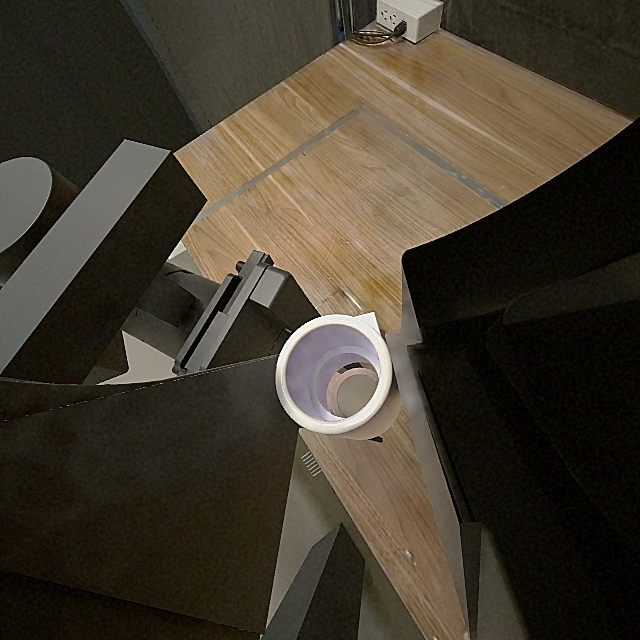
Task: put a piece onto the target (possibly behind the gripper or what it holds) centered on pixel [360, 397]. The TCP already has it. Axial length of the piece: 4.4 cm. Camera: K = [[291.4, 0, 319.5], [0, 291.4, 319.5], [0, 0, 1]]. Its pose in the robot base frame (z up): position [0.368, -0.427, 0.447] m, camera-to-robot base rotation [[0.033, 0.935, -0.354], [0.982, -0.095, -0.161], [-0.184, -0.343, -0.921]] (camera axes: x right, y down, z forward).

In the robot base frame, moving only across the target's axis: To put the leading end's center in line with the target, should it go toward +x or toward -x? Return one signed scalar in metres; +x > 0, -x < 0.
0.000
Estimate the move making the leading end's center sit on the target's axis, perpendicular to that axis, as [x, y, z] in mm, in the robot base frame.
[-0.2, -0.3, 0.0]
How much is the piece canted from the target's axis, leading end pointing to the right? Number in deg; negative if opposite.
7
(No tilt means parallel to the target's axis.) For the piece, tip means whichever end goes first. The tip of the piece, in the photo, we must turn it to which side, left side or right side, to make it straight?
left
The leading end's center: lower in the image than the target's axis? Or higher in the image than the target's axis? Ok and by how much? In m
0.000 m
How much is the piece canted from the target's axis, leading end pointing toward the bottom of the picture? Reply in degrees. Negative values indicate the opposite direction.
4
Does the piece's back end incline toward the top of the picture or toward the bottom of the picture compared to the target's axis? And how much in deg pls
Up, 4 degrees
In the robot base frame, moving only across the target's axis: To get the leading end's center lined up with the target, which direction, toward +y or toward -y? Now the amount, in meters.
0.000 m
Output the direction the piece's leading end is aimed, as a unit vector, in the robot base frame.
[0.07, 0.12, -0.99]
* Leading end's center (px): (359, 395)
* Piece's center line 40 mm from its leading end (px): (333, 372)
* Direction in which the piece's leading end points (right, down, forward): [0.30, 0.39, 0.87]
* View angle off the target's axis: 6 degrees
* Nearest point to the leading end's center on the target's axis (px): (358, 394)
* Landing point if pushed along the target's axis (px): (360, 398)
